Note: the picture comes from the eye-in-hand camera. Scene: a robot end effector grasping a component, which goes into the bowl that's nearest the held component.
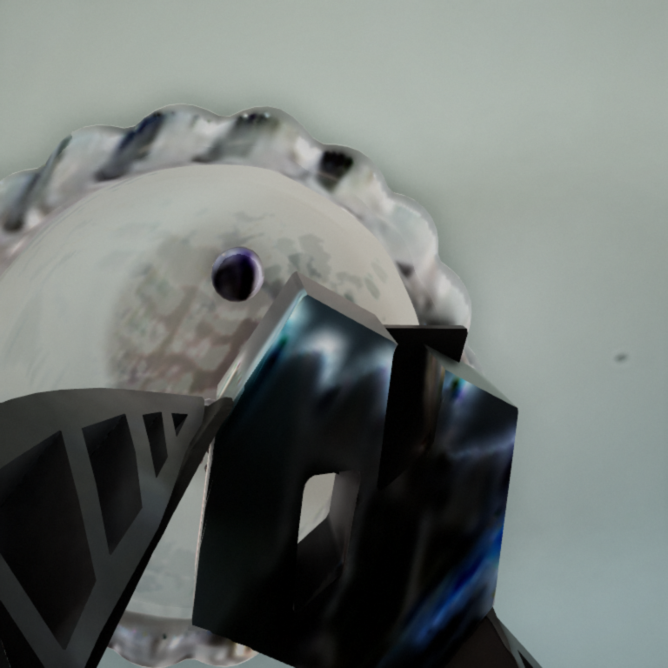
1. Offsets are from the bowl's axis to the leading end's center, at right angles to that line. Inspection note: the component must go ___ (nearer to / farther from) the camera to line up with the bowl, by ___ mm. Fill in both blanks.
Nearer to, 10.6 mm
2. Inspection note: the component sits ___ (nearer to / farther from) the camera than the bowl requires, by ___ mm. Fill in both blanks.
Farther from, 10.6 mm
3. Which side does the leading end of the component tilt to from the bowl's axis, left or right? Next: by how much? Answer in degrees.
Right, 0.4°
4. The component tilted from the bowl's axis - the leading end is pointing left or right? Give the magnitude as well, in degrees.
Right, 0.4°
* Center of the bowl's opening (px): (200, 411)
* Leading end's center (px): (344, 467)
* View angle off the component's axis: 22.4°
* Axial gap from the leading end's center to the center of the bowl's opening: 3.3 mm
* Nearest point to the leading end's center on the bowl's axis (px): (199, 418)
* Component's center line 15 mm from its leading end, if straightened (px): (358, 509)
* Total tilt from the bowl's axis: 1.0°
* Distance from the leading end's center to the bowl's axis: 23.5 mm
